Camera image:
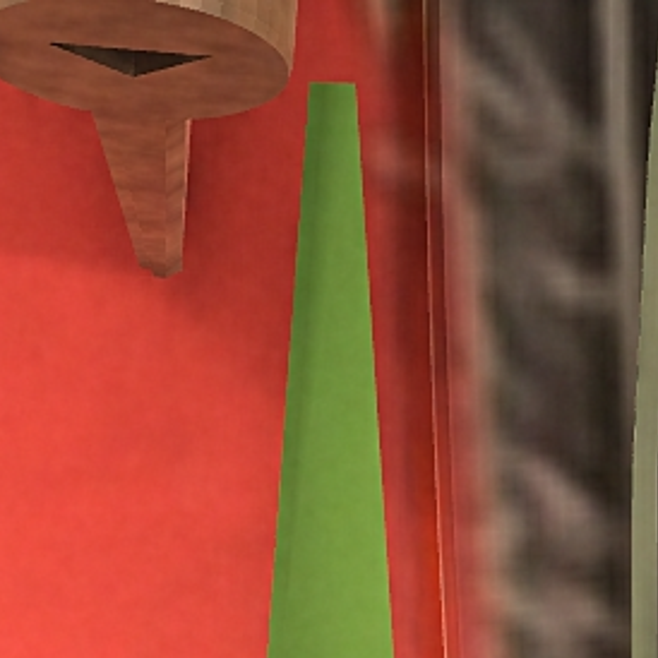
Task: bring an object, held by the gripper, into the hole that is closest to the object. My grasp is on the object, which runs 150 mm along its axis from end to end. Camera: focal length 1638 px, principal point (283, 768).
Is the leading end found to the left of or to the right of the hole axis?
Right

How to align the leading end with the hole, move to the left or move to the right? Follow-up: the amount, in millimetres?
9.4 mm left
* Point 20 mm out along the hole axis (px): (104, 490)
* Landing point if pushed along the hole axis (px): (333, 62)

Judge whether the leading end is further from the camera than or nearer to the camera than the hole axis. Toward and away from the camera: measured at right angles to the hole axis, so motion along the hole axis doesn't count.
Nearer

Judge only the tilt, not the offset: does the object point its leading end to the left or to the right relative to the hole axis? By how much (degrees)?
4 degrees left
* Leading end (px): (331, 84)
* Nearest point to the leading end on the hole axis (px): (130, 84)
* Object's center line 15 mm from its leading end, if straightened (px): (309, 412)
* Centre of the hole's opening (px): (131, 63)
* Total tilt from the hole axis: 4 degrees
